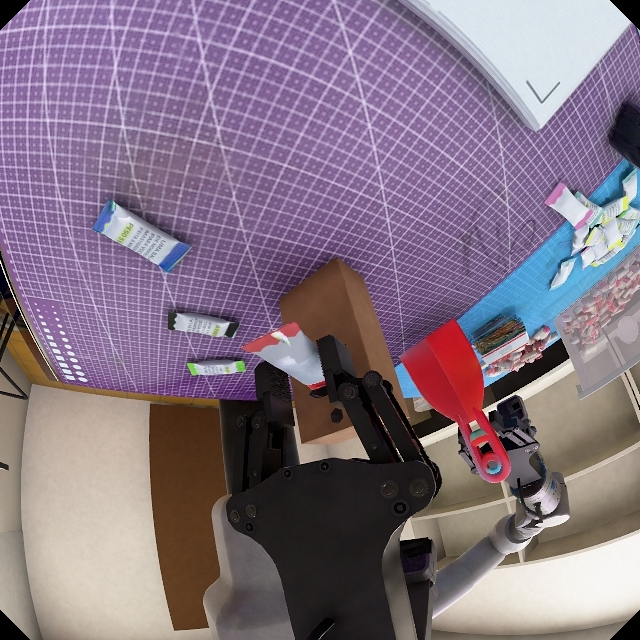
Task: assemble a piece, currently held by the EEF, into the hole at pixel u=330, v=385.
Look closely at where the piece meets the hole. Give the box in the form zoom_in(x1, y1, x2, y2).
zoom_in(210, 240, 470, 500)
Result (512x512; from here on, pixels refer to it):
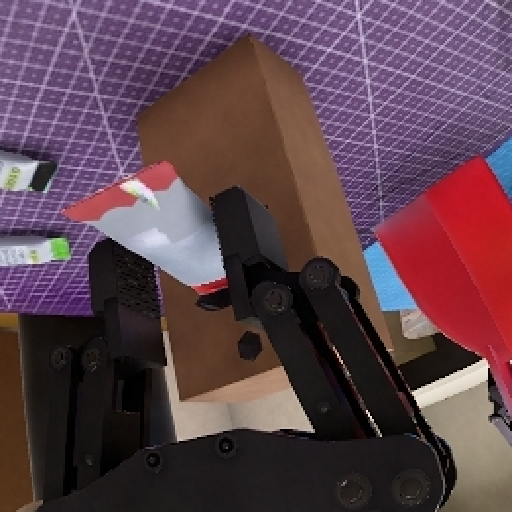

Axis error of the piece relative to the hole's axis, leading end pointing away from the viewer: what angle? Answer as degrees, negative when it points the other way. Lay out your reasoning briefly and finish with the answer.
Leading end at (241, 280)
50 mm back along its center line: (143, 211)
If it were straight, that would be at (108, 243)
The difference has a component of 20.1 px toward the viewer
At about 2.79 px/mm, that's 20.1 / 2.79 = 7.2 mm
Its back end leans asin(7.2 / 50) = 8° that way, so its leading end points away from the viewer
Answer: 8

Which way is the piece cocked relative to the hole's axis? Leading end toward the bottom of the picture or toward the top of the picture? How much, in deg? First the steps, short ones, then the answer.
Leading end at (241, 280)
50 mm back along its center line: (143, 211)
If it were straight, that would be at (108, 243)
The difference has a component of 39.9 px toward the top of the picture
At about 4.42 px/mm, that's 39.9 / 4.42 = 9.0 mm
Its back end leans asin(9.0 / 50) = 10° that way, so its leading end points toward the bottom of the picture
Answer: 10 degrees down

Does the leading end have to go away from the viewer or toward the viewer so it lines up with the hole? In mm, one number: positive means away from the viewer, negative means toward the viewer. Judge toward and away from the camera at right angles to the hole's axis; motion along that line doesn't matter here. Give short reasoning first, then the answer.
Leading end at (241, 280), hole at (237, 286)
Gap along the axis ≈ 7.5 mm
Pushed straight in, it lands at (257, 284)
Its miss has a component of 19.0 px toward the viewer
Scale that way ≈ 2.59 px/mm
Offset = 19.0 / 2.59 = 7.3 mm
Answer: 7.3
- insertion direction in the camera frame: [0.64, 0.32, 0.70]
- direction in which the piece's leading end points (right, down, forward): [0.47, 0.47, 0.75]
